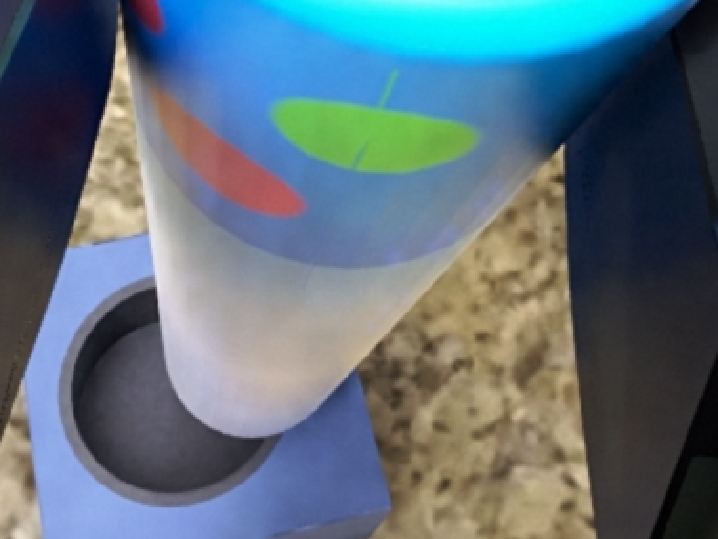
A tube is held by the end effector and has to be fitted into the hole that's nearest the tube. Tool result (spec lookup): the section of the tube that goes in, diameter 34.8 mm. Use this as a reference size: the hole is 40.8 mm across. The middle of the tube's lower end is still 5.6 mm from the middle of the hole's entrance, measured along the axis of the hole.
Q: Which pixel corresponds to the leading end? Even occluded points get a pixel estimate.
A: (253, 345)

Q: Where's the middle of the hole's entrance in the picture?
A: (176, 384)

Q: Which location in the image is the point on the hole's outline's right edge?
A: (280, 393)

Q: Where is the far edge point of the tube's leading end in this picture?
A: (262, 256)

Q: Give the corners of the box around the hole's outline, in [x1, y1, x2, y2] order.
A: [71, 284, 279, 492]

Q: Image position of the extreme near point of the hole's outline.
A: (163, 494)

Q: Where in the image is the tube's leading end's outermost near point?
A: (244, 438)

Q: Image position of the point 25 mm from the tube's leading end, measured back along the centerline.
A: (257, 326)

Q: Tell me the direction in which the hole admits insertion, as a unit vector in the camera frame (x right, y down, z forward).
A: [-0.11, 0.54, 0.84]

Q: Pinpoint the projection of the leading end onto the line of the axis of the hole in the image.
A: (177, 376)

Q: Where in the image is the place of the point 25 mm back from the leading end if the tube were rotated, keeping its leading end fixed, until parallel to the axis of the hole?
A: (261, 304)

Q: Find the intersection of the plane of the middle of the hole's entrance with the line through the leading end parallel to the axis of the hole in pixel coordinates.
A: (251, 353)

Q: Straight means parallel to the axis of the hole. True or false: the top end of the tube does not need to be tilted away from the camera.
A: False

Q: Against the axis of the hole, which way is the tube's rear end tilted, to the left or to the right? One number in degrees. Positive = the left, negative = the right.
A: 1

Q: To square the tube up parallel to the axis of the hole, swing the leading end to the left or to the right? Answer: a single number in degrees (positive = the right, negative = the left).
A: -1

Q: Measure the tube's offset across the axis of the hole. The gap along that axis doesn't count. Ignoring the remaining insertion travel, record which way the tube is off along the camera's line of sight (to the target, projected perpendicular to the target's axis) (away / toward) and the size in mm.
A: Away, 7 mm

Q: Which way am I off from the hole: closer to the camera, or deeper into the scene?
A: Deeper into the scene.

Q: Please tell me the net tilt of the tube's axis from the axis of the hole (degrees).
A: 9
